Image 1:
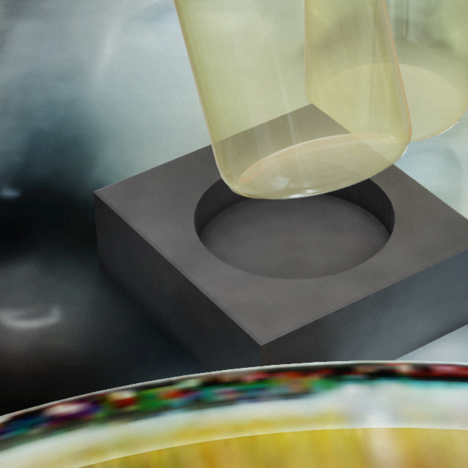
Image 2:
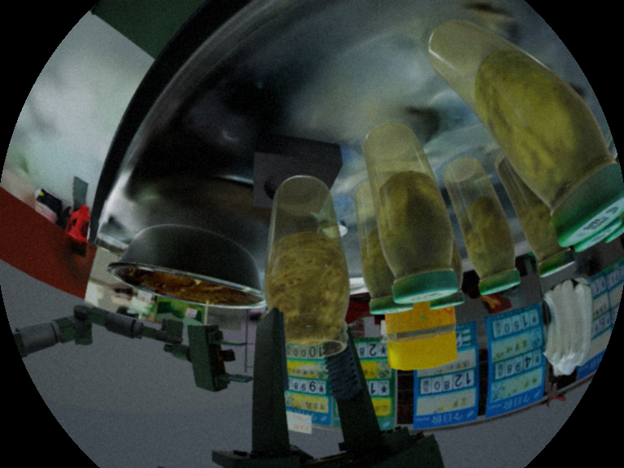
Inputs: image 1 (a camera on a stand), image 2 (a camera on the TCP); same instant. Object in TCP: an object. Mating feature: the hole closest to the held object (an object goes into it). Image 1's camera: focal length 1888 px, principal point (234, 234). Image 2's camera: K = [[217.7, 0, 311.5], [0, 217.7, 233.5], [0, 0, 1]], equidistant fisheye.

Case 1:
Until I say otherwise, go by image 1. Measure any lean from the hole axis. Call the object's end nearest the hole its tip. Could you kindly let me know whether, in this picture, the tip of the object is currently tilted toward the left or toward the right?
The tip is tilted toward the right.

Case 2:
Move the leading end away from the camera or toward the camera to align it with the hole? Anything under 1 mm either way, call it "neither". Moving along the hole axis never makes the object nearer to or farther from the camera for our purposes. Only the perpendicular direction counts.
toward

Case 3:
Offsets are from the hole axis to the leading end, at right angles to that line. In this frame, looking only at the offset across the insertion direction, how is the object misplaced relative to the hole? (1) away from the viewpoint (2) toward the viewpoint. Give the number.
1

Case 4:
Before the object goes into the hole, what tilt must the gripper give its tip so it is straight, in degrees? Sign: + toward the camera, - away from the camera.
-16°

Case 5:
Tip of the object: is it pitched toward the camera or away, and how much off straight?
Toward, 16°

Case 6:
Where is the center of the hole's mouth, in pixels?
(294, 216)

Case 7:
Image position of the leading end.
(319, 165)

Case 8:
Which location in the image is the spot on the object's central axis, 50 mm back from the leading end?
(282, 13)

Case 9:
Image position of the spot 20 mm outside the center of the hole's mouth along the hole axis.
(293, 164)

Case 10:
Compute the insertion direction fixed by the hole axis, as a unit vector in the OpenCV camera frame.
[0.02, 0.80, 0.60]

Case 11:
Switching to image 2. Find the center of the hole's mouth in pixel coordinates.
(291, 189)

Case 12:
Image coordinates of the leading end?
(302, 197)

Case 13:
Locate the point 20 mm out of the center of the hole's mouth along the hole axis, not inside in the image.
(290, 203)

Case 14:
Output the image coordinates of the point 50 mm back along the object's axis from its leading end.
(304, 228)

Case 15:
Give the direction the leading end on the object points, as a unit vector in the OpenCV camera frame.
[-0.06, -0.68, 0.73]

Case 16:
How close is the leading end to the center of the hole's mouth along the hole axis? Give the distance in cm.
1.26 cm

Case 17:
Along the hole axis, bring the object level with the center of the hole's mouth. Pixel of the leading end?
(302, 188)

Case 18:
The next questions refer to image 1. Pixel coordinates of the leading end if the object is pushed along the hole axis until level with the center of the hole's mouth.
(318, 198)

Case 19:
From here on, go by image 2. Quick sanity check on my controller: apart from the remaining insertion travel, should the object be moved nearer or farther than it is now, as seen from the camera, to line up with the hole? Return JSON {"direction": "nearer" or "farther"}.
{"direction": "farther"}

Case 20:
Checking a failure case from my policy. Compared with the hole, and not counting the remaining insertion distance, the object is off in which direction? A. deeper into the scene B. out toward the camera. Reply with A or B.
B
